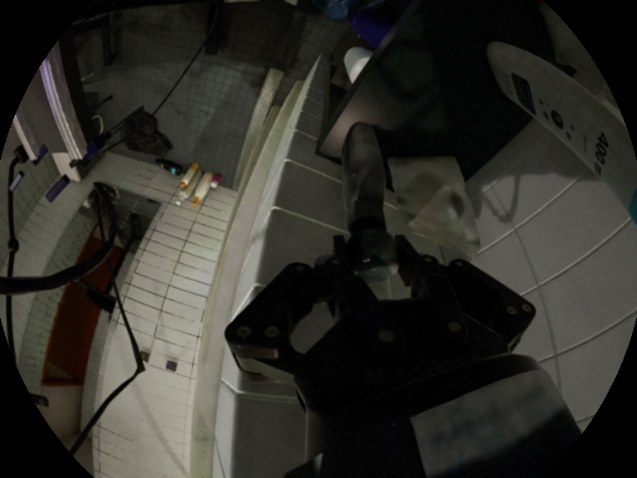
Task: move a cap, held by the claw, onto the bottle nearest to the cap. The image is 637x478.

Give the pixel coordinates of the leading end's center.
[369, 243]
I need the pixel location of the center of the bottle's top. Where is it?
[367, 229]
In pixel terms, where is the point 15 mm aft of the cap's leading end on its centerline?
[372, 261]
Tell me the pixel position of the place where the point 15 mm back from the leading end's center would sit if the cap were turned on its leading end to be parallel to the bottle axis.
[371, 261]
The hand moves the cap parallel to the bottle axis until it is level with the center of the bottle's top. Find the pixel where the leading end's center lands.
[367, 225]
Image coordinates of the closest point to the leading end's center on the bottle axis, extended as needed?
[369, 246]
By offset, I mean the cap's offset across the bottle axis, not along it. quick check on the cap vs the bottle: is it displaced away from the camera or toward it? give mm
toward the camera, 4 mm
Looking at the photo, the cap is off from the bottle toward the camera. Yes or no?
Yes
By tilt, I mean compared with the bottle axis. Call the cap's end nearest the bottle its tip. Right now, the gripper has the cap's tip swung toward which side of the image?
Left
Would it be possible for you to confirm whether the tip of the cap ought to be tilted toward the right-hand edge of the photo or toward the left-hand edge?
It ought to be tilted toward the right-hand edge.
